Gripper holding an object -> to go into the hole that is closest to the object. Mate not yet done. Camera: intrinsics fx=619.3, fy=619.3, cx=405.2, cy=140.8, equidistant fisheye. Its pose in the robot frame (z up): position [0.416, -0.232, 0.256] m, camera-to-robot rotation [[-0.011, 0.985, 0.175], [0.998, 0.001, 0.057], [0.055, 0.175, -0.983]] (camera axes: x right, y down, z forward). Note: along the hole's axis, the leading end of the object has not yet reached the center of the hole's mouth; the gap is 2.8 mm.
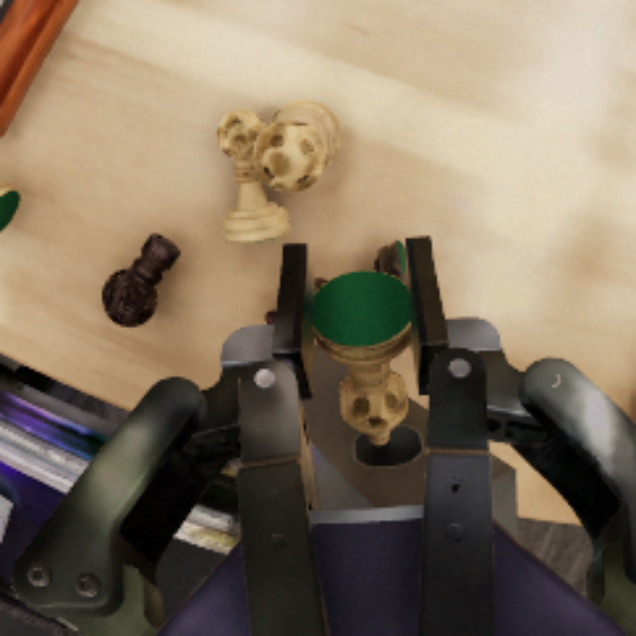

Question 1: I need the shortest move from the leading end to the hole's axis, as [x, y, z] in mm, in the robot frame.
[-0.3, 2.6, 0.2]
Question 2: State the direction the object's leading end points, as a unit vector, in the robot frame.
[0.93, 0.08, -0.36]
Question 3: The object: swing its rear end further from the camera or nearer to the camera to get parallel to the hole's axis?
further
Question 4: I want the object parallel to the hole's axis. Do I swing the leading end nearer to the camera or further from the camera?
nearer
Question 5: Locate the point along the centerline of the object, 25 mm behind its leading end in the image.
(373, 399)
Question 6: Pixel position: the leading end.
(379, 439)
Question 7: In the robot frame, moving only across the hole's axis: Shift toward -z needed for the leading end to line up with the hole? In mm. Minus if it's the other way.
0
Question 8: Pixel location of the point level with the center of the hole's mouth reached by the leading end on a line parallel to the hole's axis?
(380, 446)
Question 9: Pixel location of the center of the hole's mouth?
(387, 445)
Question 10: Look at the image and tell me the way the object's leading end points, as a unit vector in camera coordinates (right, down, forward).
[0.05, 0.85, 0.52]
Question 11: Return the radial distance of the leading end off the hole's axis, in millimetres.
3
